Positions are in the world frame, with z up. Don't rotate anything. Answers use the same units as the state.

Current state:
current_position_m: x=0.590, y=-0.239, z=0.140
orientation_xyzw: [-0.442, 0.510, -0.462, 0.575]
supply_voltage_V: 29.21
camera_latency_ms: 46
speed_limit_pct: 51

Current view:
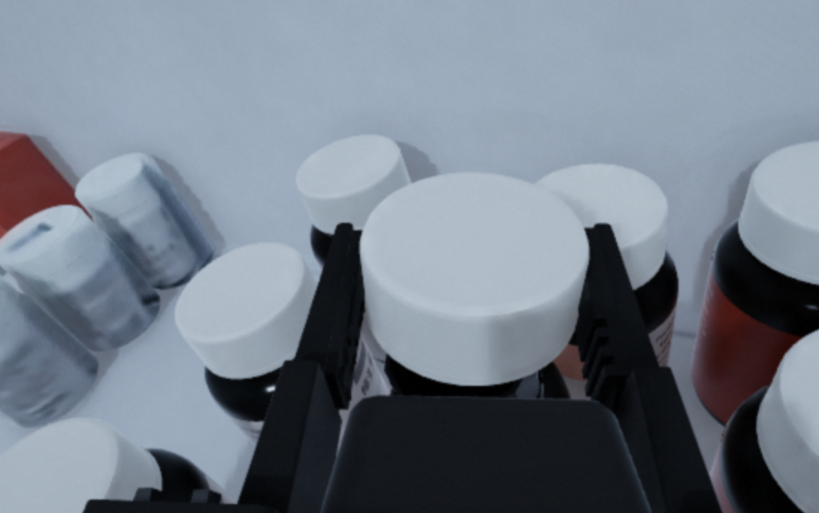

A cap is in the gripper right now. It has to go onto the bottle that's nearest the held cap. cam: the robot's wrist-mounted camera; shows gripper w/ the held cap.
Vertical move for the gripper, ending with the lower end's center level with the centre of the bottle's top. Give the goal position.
x=0.590, y=-0.239, z=0.114

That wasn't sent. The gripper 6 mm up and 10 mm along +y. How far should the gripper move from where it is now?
x=0.000, y=0.010, z=0.006
